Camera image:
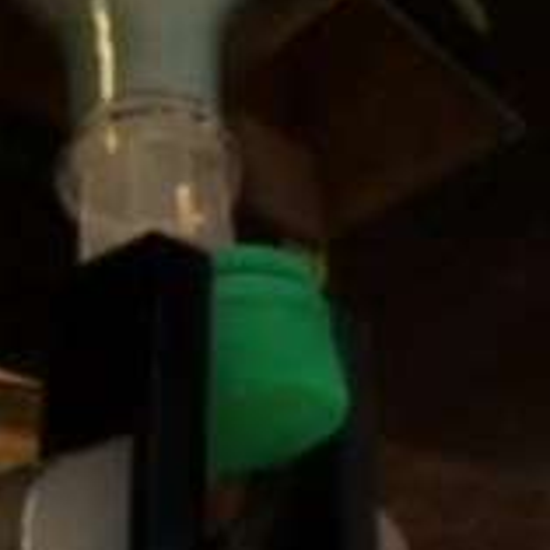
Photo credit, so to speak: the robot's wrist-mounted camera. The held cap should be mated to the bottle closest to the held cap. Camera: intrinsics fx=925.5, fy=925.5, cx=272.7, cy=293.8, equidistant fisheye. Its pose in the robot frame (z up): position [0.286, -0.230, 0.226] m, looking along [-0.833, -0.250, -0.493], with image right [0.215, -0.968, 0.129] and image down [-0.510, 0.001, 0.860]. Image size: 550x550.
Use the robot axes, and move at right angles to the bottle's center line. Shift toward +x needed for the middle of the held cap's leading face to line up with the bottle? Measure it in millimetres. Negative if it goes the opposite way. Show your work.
Move to the right ≈ -7.5 mm, along [0.19, -0.98, 0.00]
Move further from the camera ≈ 0.3 mm, along [-0.98, -0.19, 0.00]
x: -7.5 × 0.19 + 0.3 × -0.98 = -1.7 mm
Answer: -1.7

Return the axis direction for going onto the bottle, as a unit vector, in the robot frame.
[0.00, 0.00, -1.00]

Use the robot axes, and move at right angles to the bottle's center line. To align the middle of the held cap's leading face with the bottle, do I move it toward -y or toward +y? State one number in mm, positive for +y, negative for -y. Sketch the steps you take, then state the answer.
Move to the right ≈ -7.5 mm, along [0.19, -0.98, 0.00]
Move further from the camera ≈ 0.3 mm, along [-0.98, -0.19, 0.00]
y: -7.5 × -0.98 + 0.3 × -0.19 = 7.3 mm
Answer: 7.3

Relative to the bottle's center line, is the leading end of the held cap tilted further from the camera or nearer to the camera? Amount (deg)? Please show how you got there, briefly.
If it were straight, the held cap would be seen about 61° from end-on
It's seen about 58° from end-on
Its tail end leans 61 - 58 = 3° nearer to the camera, so its leading end points further from the camera
Answer: 3° further

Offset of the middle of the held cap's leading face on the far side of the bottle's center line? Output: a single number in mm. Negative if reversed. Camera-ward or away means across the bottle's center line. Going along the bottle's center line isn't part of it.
-0.3

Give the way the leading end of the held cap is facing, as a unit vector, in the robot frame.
[-0.07, 0.05, -1.00]

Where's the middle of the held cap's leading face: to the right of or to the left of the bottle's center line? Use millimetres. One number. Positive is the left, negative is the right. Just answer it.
-7.5

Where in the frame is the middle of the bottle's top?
(157, 276)

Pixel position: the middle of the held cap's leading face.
(218, 304)

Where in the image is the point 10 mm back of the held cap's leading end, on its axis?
(232, 373)

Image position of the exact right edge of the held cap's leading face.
(316, 289)

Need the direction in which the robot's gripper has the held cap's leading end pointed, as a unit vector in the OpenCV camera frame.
[-0.19, -0.82, 0.53]

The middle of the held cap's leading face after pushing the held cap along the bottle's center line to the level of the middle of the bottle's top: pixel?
(214, 269)

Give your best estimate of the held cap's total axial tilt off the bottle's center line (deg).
5

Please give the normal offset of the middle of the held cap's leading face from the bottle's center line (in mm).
7.5
